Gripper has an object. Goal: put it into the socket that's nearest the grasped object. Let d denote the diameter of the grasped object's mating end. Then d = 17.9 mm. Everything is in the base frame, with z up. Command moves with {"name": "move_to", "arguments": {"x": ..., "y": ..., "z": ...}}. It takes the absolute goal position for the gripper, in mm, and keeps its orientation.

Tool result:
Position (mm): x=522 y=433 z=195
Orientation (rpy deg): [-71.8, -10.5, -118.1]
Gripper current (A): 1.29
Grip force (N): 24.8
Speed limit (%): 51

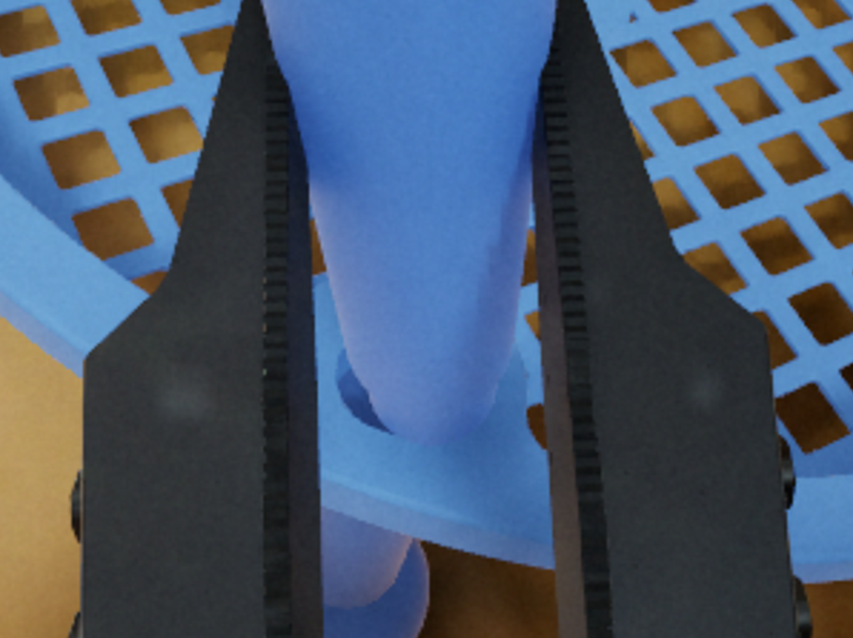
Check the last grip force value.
24.8 N
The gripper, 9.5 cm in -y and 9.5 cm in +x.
{"name": "move_to", "arguments": {"x": 617, "y": 338, "z": 195}}
